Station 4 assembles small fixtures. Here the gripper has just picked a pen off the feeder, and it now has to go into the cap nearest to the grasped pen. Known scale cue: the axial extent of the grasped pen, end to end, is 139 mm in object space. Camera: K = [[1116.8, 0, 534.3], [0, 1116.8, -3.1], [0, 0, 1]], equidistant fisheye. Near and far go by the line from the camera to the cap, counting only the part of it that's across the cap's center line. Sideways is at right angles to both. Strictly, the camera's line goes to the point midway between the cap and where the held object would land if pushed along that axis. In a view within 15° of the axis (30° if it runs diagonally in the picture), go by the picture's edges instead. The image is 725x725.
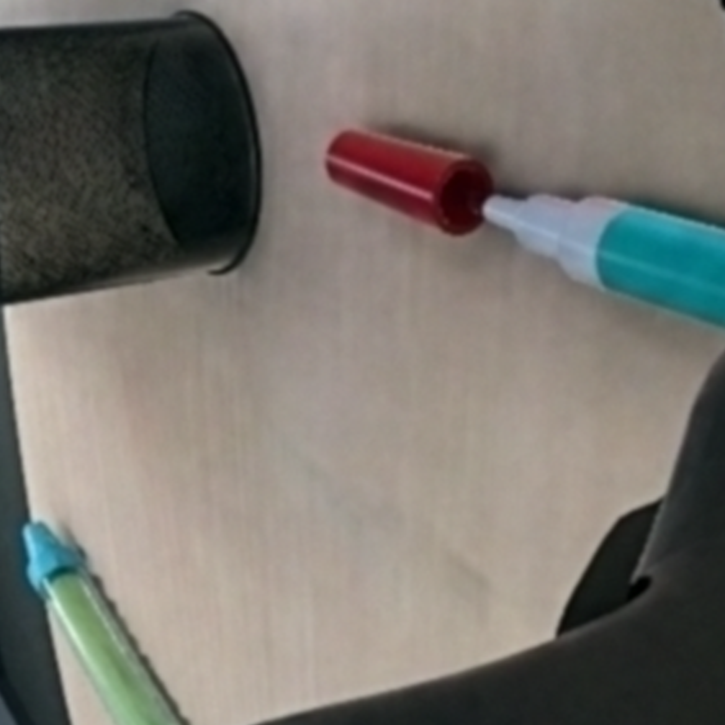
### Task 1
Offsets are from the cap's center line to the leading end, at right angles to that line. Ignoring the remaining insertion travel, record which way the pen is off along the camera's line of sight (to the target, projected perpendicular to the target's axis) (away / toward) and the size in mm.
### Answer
Away, 2 mm

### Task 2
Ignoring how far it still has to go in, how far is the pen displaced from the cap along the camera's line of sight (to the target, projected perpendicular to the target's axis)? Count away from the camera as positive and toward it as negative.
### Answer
+2 mm
